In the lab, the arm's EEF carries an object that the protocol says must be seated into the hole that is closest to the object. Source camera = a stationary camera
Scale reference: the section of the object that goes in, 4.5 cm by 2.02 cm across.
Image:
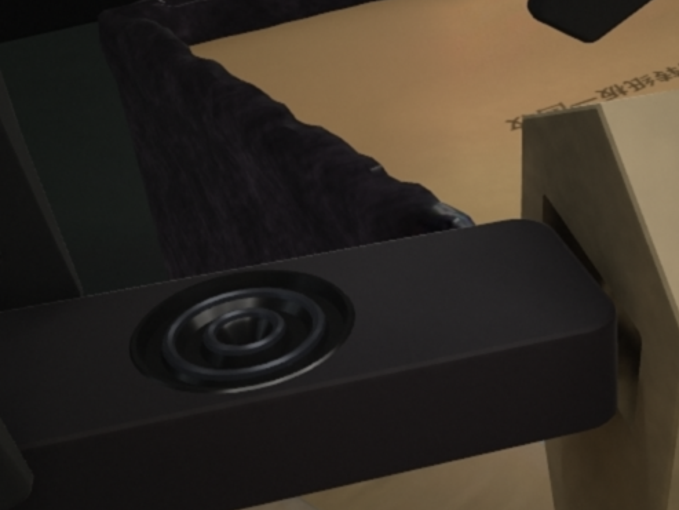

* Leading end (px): x=585, y=307
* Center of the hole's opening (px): x=585, y=304
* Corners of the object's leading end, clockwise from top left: x=550, y=217, x=627, y=311, x=624, y=407, x=550, y=303
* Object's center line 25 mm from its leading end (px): x=457, y=331
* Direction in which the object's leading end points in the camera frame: [0.97, -0.16, 0.20]
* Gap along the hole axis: 0 mm
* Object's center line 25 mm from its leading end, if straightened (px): x=457, y=334
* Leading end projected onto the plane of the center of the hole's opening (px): x=587, y=306

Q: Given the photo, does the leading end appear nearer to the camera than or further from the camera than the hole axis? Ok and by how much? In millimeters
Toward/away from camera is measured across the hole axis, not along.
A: Nearer, 1 mm

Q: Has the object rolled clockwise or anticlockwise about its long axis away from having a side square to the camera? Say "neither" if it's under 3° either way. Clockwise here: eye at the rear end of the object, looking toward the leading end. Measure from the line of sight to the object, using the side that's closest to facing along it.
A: Clockwise

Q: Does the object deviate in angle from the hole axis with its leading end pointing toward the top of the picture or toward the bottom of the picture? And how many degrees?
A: Down, 1°

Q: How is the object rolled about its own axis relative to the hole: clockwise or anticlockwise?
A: Anticlockwise

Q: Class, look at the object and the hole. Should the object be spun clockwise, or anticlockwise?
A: clockwise
